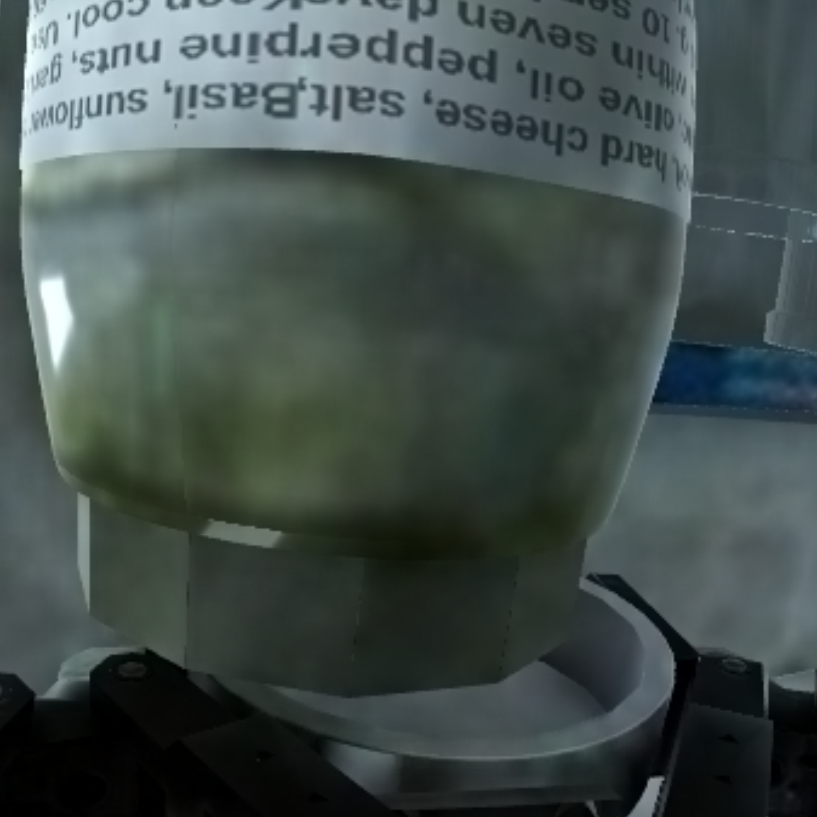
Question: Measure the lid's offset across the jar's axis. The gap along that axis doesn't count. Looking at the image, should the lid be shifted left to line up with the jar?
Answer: Yes
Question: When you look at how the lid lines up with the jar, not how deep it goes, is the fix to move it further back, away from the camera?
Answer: No
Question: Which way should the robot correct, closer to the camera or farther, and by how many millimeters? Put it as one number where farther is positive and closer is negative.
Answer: -9.3 mm
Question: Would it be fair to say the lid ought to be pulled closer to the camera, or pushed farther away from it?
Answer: pulled
